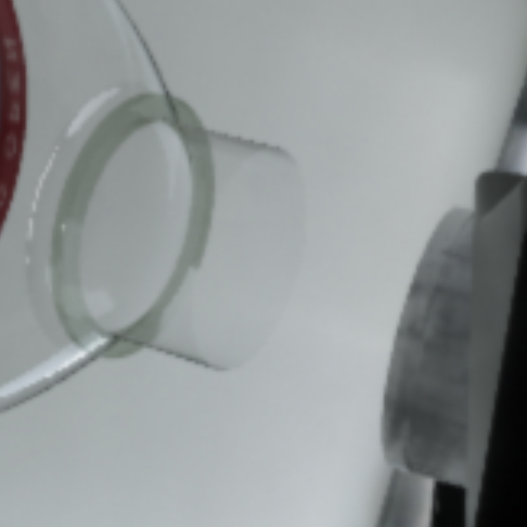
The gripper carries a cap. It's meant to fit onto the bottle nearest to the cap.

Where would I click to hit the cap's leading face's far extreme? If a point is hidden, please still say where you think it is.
(454, 344)
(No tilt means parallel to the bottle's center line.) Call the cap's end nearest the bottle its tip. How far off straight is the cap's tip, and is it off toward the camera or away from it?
5.0°, toward the camera
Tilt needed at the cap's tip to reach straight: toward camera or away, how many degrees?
Away, 5.0°
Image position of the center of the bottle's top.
(146, 230)
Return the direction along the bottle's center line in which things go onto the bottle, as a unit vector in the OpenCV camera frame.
[-0.90, -0.28, 0.32]
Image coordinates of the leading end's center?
(428, 338)
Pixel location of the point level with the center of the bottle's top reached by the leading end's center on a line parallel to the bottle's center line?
(165, 261)
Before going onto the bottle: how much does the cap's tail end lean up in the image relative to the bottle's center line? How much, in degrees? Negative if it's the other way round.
1.8
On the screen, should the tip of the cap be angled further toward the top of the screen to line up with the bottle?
Yes
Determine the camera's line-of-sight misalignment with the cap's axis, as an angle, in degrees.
77.4
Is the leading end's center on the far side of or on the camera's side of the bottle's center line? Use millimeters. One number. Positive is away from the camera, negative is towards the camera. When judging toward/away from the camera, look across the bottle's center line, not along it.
5.8
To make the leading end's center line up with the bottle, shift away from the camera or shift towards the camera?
towards
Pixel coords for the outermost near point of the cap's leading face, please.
(396, 330)
